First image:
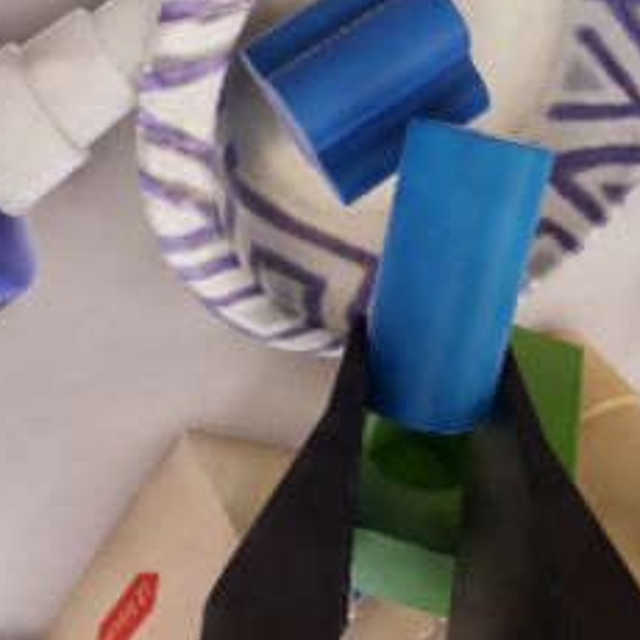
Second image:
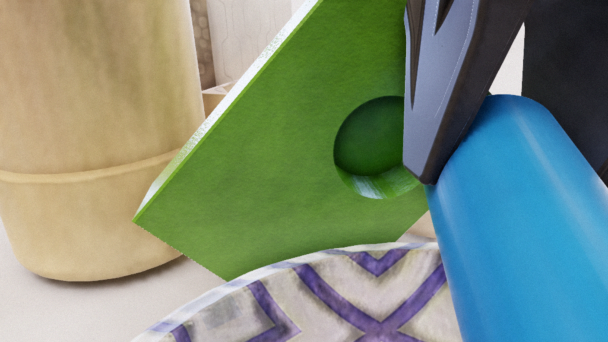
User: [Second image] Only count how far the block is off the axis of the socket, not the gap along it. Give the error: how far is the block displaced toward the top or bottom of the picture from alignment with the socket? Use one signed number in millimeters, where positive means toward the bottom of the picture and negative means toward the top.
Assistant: -8.6 mm
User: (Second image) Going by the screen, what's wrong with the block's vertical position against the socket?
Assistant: It's high
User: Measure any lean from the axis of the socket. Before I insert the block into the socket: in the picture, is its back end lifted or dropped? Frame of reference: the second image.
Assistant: Dropped
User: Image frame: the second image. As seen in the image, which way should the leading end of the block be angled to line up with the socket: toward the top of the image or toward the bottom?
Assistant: bottom
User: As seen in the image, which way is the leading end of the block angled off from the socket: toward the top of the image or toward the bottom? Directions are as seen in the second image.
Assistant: top
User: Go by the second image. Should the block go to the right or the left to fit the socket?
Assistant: It should go to the left.
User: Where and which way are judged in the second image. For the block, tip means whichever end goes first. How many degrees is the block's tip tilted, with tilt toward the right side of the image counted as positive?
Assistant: 9.4°
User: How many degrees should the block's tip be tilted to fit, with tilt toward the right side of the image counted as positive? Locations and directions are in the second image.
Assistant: -9.4°
